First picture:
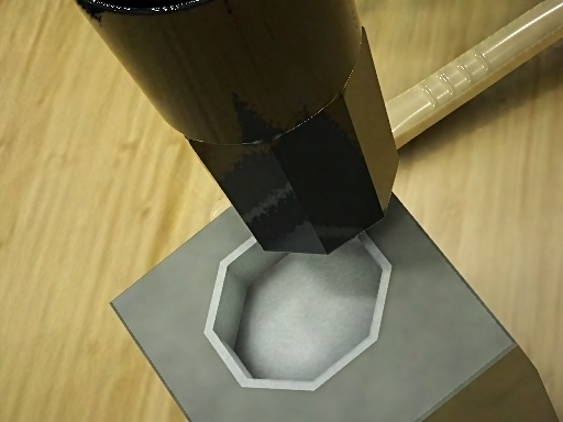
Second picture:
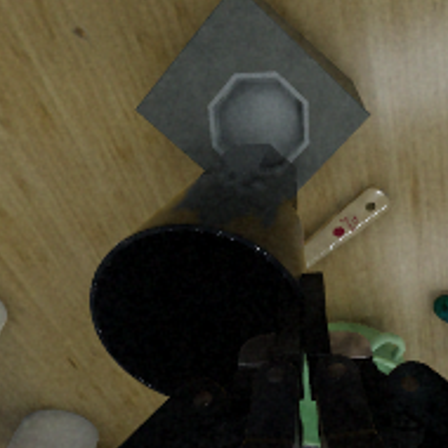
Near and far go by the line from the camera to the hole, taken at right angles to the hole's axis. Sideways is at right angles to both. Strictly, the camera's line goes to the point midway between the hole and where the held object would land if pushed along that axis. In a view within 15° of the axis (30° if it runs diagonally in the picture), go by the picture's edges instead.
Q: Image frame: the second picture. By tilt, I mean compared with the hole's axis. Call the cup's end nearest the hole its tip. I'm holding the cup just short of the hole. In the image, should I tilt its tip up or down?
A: Down
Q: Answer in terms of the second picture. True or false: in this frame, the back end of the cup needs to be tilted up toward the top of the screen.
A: True
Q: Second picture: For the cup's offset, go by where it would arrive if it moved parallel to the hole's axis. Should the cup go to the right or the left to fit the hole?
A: It should go to the right.
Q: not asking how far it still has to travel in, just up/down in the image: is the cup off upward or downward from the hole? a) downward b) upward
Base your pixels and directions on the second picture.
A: a
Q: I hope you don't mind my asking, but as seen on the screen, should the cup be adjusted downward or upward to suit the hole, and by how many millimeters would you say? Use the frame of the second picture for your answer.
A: Upward, 34 mm
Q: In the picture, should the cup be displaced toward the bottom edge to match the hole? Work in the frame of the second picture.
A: No
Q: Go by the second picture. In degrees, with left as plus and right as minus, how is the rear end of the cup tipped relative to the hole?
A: +4°
